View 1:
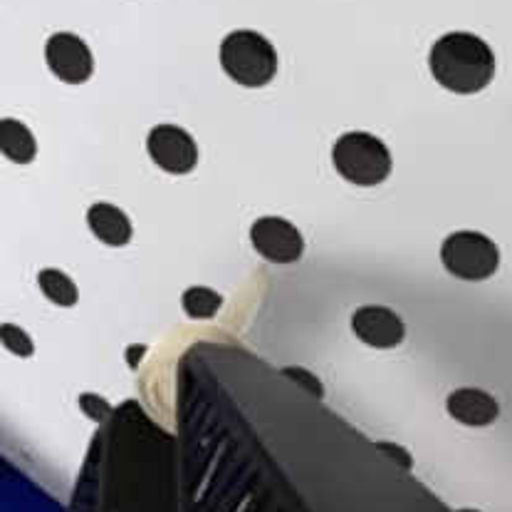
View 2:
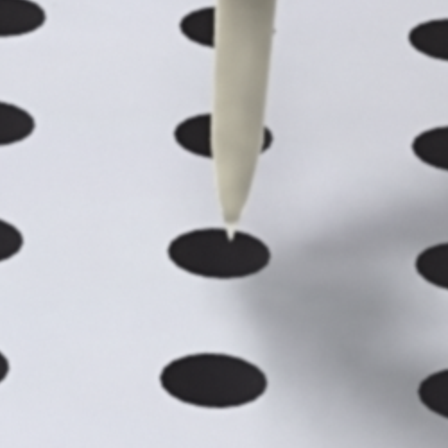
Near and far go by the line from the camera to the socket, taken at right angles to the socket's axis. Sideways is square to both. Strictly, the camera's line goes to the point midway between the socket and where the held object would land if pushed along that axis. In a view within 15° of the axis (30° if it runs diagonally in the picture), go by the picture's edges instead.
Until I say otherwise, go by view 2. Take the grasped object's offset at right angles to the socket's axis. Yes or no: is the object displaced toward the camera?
Yes
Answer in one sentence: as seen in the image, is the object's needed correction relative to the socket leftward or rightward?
Its needed correction is leftward.
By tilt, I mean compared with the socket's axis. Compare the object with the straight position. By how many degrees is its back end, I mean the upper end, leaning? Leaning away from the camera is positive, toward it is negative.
+3°
